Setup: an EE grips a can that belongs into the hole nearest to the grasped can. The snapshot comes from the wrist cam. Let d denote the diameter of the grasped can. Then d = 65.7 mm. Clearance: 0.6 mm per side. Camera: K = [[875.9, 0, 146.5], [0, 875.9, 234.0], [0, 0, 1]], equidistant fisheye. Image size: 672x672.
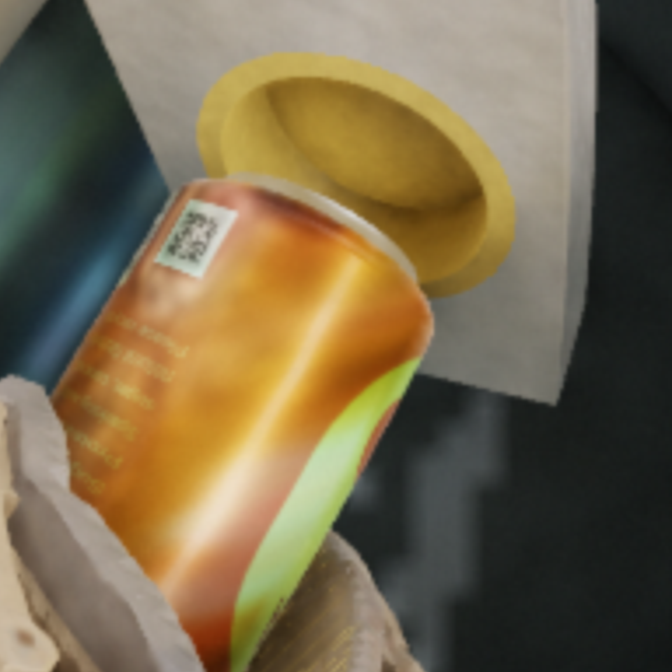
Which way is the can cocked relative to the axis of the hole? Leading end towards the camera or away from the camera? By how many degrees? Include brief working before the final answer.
If it were straight, the can would be seen about 55° from end-on
It's seen about 73° from end-on
Its rear end leans 73 - 55 = 18° away from the camera, so its leading end points towards the camera
Answer: 18° towards
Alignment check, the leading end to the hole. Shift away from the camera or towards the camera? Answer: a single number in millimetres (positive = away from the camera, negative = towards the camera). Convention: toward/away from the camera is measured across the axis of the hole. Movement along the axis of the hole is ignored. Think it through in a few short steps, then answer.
Leading end at (320, 232), hole at (349, 190)
Gap along the axis ≈ 14.5 mm
Pushed straight in, it lands at (343, 187)
Its miss has a component of 0.7 px away from the camera
Scale that way ≈ 2.66 px/mm
Offset = 0.7 / 2.66 = 0.3 mm
Answer: -0.3
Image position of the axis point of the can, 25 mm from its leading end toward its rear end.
(266, 329)
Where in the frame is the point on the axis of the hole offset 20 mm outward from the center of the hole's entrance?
(317, 253)
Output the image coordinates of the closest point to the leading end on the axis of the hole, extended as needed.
(326, 235)
